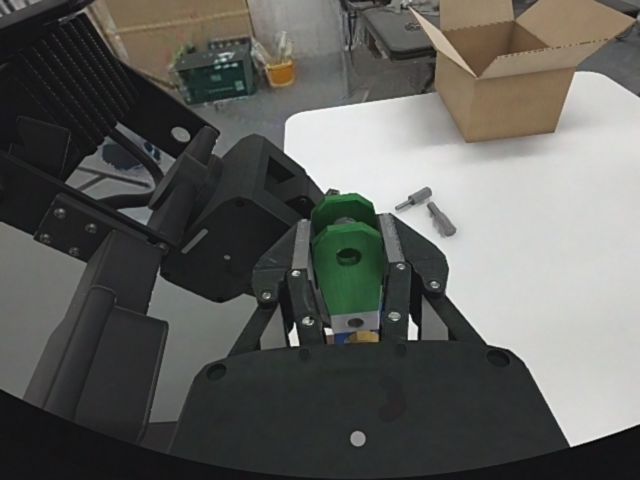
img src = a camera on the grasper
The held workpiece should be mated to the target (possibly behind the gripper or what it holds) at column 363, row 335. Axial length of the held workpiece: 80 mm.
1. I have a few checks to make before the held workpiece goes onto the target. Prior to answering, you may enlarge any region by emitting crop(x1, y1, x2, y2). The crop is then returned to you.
crop(290, 250, 390, 350)
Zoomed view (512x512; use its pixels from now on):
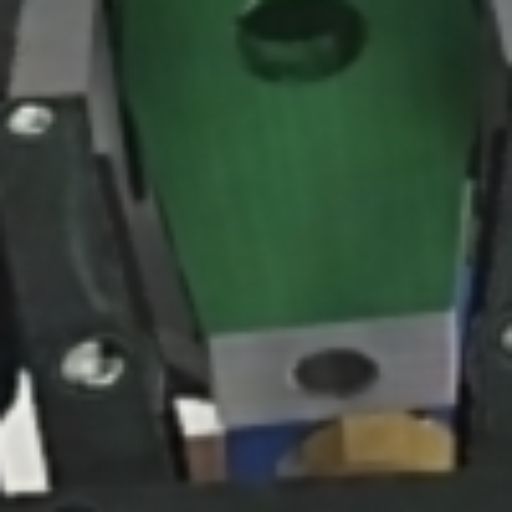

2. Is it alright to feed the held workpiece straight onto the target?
No. Move the held workpiece 4 mm to the right and 3 mm further from the camera. Then guide it straight on.
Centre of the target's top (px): (374, 437)
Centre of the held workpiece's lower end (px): (328, 343)
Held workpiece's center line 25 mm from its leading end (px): (314, 207)
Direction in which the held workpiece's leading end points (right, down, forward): [0.12, 0.70, 0.70]
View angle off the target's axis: 31°
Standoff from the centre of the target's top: 26 mm
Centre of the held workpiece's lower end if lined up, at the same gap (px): (362, 314)
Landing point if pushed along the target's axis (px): (343, 465)
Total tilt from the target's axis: 1°
